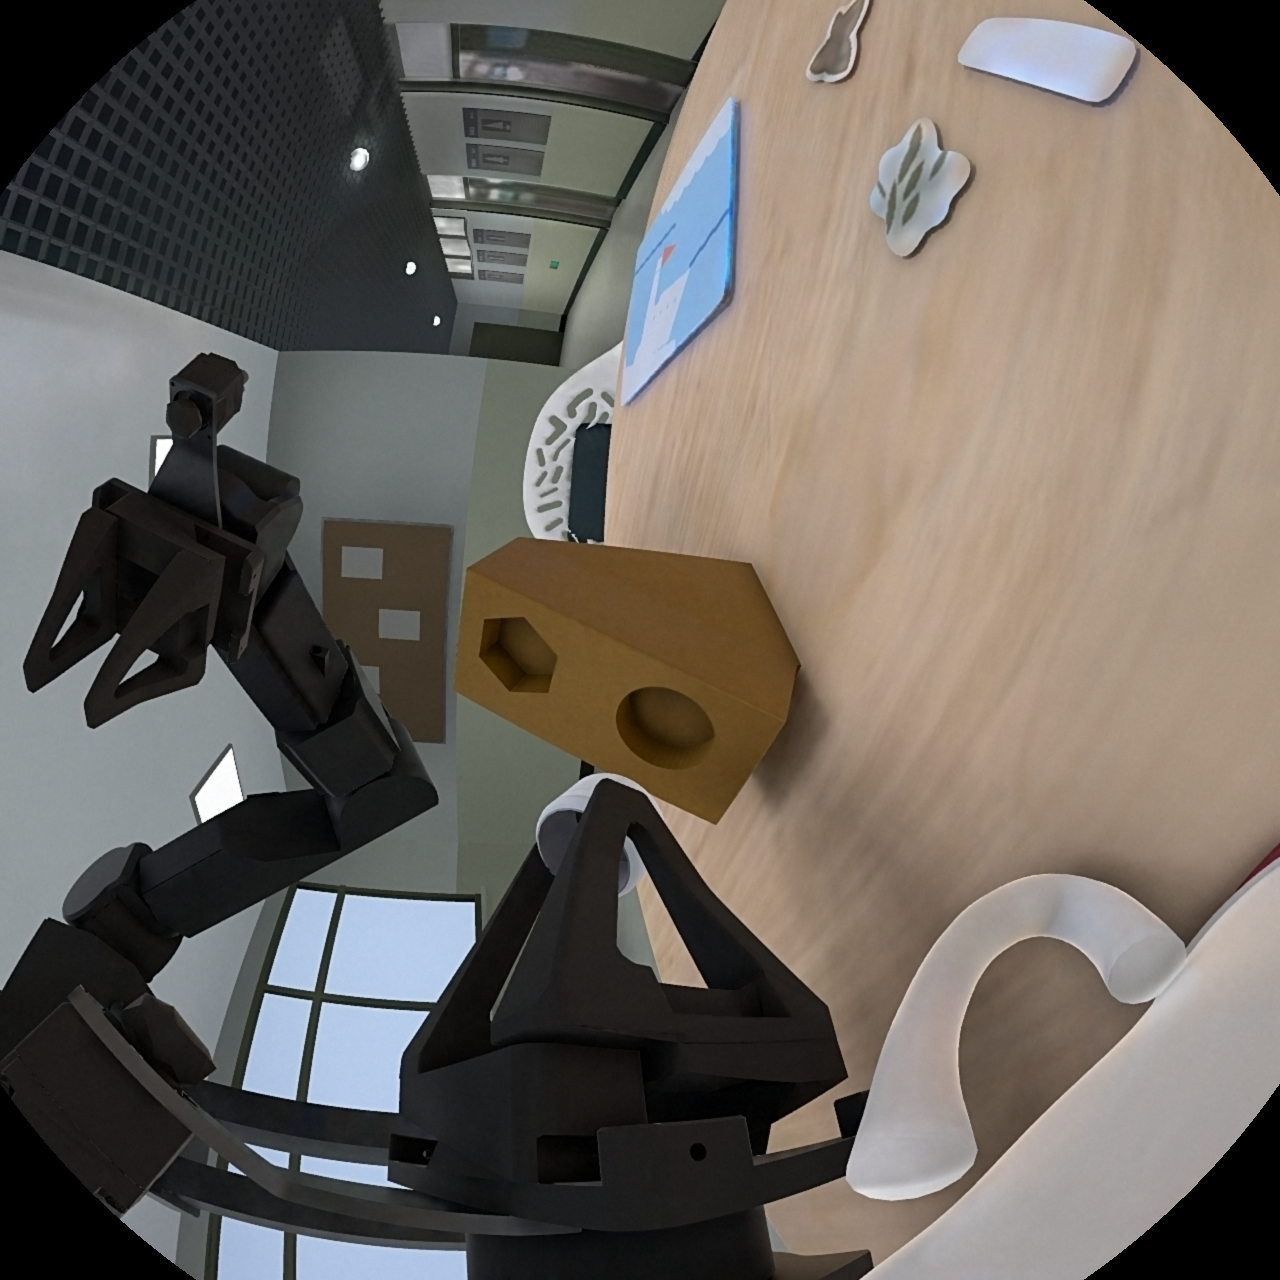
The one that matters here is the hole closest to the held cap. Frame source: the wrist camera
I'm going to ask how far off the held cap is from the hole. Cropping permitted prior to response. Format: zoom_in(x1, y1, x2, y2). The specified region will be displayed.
zoom_in(550, 610, 840, 900)
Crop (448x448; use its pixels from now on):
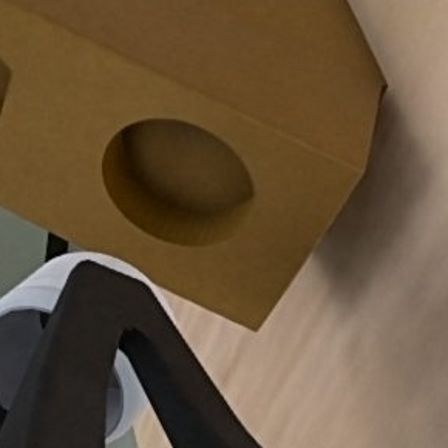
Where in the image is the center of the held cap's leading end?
(105, 323)
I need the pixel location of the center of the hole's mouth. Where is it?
(176, 185)
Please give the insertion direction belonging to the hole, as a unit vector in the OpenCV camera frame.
[0.34, -0.46, 0.82]
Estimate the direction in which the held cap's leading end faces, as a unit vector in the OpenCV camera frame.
[0.42, -0.18, 0.89]
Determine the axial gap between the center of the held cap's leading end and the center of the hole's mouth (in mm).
36 mm
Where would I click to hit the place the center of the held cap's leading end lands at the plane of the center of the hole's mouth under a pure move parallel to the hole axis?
(164, 210)
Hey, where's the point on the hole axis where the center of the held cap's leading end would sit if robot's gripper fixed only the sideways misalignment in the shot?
(116, 299)
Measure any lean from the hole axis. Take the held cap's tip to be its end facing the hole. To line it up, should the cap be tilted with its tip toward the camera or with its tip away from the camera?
Tilt it 13° with its tip toward the camera.
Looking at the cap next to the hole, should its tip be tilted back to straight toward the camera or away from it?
Its tip should be tilted back toward the camera.
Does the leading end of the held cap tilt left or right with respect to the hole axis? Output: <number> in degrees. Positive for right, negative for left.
11
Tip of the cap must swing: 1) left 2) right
1
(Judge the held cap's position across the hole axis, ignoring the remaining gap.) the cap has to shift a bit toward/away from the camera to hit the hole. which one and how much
toward, 8 mm
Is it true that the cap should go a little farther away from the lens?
No
